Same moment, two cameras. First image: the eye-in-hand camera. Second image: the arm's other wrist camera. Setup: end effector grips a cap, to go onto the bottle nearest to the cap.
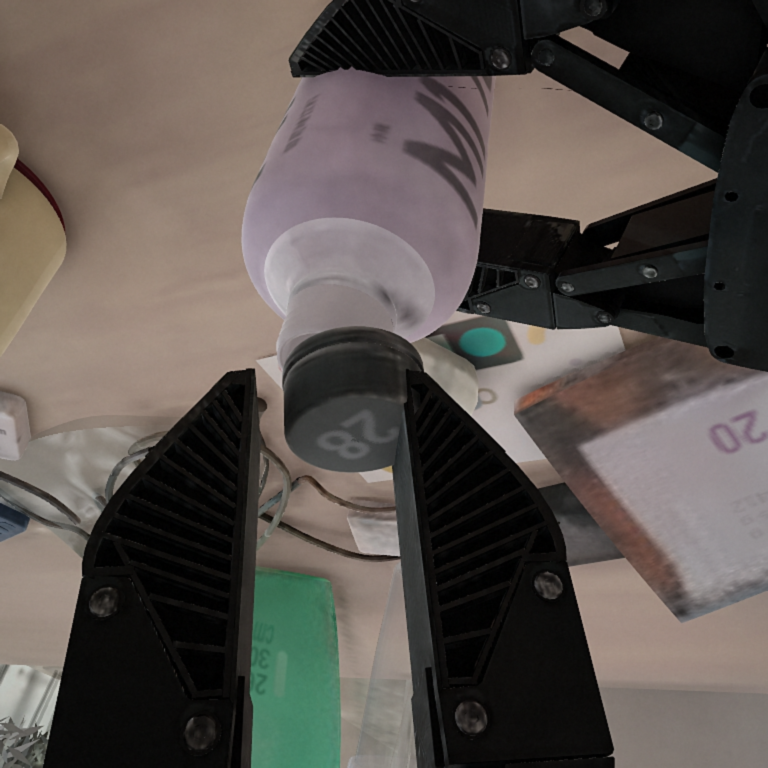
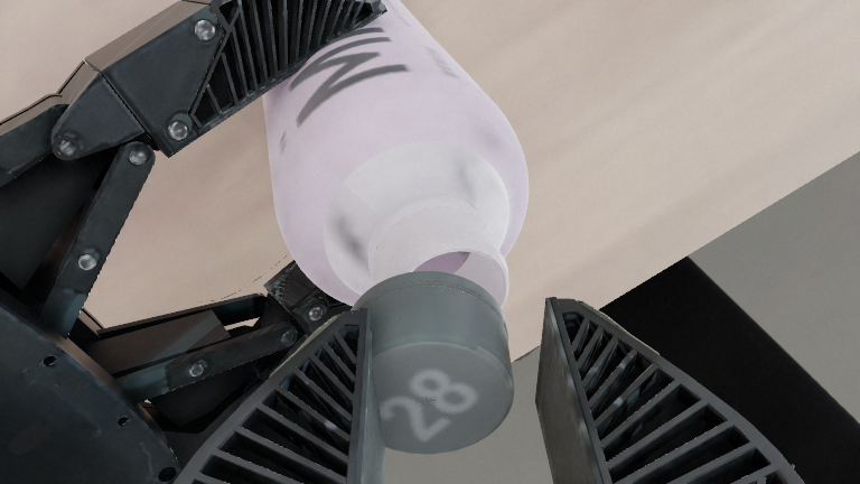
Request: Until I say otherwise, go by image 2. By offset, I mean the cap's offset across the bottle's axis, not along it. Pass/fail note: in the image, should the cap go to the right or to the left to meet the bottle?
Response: To the right

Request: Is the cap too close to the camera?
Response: No.

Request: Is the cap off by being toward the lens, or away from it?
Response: Away from the lens, 2.3 mm.

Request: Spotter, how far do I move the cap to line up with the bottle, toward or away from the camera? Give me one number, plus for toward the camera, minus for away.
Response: +2.3 mm

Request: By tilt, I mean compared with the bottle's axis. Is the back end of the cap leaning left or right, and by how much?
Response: Left, 12°

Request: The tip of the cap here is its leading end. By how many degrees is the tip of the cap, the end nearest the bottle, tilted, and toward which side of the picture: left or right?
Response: 12° to the right
